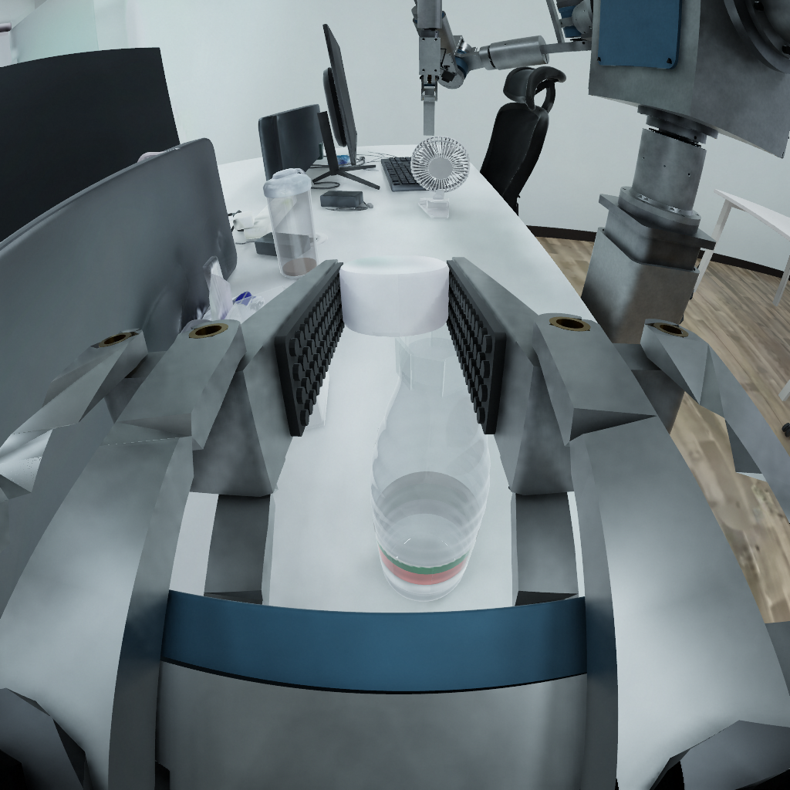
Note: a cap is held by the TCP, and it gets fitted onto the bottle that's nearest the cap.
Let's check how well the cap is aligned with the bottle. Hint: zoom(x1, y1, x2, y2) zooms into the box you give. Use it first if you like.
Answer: zoom(240, 170, 490, 420)
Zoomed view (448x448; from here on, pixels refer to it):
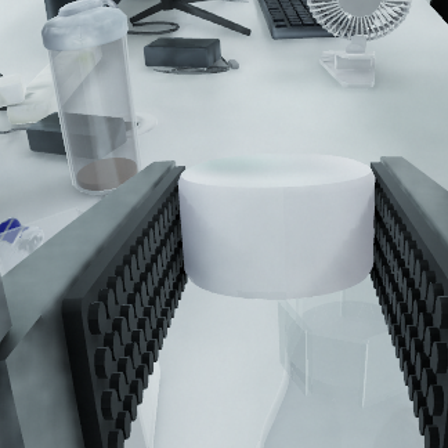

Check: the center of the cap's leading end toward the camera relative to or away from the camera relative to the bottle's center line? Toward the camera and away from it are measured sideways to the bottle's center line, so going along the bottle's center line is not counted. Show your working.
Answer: Bottom at (278, 271), bottle at (353, 295)
Gap along the axis ≈ 5.8 mm
Pushed straight on, it lands at (279, 298)
Its miss has a component of 3.3 px toward the camera
Scale that way ≈ 3.21 px/mm
Offset = 3.3 / 3.21 = 1.0 mm
Final answer: Toward

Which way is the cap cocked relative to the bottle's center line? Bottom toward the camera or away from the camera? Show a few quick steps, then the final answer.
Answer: Bottom at (278, 271)
10 mm back along its center line: (277, 217)
If it were straight, that would be at (277, 223)
The difference has a component of 8.0 px away from the camera
At about 2.89 px/mm, that's 8.0 / 2.89 = 2.8 mm
Its tail end leans asin(2.8 / 10) = 16° that way, so its bottom points toward the camera
Final answer: Toward

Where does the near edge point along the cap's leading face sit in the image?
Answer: (272, 304)

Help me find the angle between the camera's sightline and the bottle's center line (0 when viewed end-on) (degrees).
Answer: 54

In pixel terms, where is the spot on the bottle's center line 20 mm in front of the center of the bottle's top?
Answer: (358, 199)

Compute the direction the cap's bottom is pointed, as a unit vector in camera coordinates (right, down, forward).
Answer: [0.02, 0.88, 0.48]
